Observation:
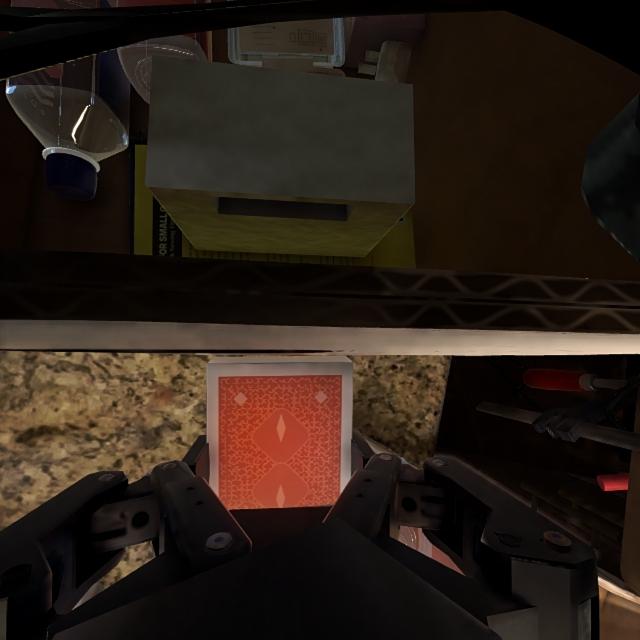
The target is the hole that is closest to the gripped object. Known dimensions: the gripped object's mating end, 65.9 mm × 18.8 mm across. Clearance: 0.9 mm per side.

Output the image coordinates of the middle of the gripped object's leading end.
(281, 359)
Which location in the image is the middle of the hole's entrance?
(284, 209)
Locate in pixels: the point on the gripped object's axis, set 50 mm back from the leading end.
(281, 461)
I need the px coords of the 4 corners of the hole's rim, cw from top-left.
(210, 195), (355, 205), (346, 221), (218, 214)
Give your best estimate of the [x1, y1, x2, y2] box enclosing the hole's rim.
[210, 195, 355, 221]
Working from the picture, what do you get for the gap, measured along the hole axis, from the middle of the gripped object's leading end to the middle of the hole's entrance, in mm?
74 mm
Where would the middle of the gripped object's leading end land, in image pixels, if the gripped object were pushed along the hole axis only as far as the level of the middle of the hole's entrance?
(284, 208)
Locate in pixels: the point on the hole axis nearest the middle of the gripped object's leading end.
(282, 359)
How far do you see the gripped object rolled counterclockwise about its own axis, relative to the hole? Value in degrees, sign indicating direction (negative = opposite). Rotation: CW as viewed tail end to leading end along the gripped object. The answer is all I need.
1
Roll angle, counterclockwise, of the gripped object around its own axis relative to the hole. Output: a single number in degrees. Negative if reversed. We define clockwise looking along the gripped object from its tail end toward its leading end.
1
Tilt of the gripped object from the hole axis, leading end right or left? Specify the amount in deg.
Left, 1°
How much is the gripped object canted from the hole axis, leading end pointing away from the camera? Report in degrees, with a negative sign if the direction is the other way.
-8
